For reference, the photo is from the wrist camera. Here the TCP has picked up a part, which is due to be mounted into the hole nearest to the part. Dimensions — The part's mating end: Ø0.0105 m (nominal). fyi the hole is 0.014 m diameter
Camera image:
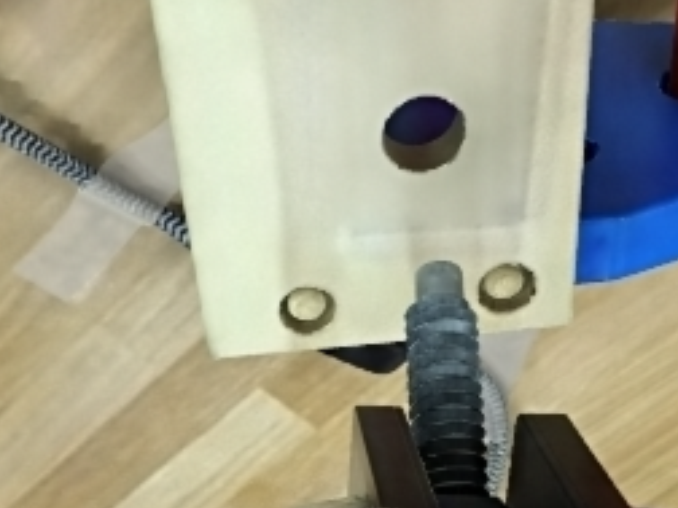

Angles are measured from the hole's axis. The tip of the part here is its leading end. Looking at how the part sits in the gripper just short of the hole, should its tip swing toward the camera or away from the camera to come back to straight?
Its tip should swing 23° away from the camera.
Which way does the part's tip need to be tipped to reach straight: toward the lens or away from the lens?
Away from the lens, by 23°.
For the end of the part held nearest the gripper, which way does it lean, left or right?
left
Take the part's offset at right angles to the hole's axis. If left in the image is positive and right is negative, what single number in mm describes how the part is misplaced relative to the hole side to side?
+3.1 mm
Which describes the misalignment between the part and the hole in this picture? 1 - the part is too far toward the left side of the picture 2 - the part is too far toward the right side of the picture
1
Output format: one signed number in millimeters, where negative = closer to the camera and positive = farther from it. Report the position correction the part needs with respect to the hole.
-7.8
